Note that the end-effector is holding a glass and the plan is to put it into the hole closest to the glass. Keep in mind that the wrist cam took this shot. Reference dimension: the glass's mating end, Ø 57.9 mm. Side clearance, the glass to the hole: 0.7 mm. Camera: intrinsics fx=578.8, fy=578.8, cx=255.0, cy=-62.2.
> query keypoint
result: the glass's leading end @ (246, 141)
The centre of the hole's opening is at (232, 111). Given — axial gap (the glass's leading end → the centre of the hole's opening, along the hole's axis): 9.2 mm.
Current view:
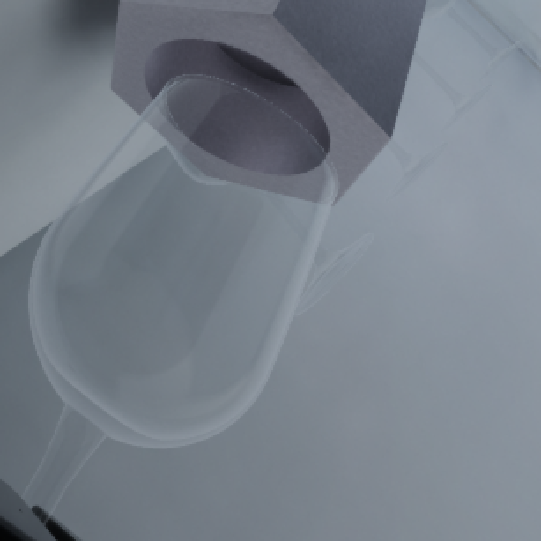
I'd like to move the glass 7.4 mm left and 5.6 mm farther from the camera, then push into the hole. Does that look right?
Not yet. Tilt the glass's back end 5° right and 5° closer to the camera, pivoting on its leading end. Then make that move, and slide it straight in.
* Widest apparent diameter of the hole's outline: 204 px
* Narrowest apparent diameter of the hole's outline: 107 px
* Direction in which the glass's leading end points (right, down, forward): [0.47, -0.60, 0.64]
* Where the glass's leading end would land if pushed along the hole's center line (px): (259, 114)
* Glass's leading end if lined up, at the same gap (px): (219, 137)
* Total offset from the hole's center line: 9.2 mm
